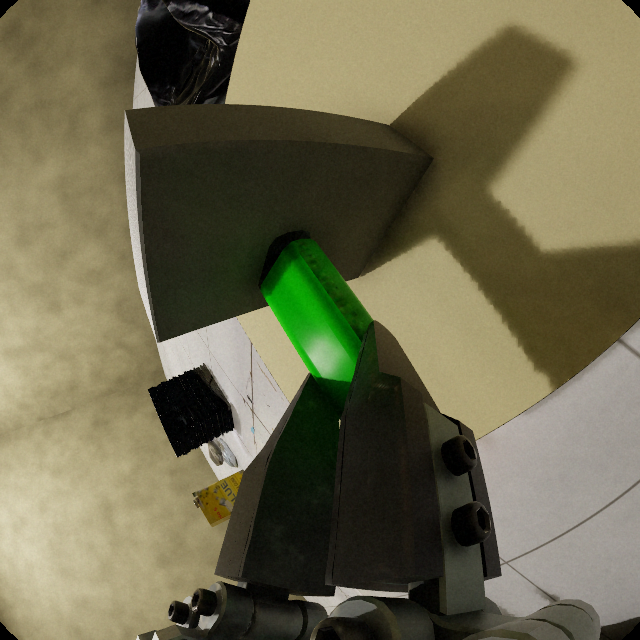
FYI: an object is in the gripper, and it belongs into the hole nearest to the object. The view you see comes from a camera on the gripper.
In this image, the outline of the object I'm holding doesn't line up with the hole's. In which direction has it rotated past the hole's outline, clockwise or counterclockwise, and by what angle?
Clockwise, 12.6°.
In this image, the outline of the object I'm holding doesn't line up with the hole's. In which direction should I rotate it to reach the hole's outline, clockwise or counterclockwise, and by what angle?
Counterclockwise, 12.6°.
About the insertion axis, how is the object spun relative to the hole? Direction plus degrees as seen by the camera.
CW 12.6°
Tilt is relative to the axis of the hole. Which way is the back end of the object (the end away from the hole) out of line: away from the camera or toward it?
Away from the camera
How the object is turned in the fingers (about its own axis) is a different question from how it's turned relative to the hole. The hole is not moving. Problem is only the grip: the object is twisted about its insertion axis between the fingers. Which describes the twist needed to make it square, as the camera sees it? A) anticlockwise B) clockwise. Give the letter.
B
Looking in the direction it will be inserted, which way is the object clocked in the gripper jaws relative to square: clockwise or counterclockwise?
Counterclockwise
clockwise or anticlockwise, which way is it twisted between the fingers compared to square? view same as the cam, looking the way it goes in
anticlockwise
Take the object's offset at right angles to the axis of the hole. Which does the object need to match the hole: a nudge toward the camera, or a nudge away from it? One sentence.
It needs a nudge away from the camera.
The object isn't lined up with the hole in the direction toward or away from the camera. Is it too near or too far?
Too near
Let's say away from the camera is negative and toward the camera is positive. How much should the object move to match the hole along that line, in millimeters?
-2.2 mm
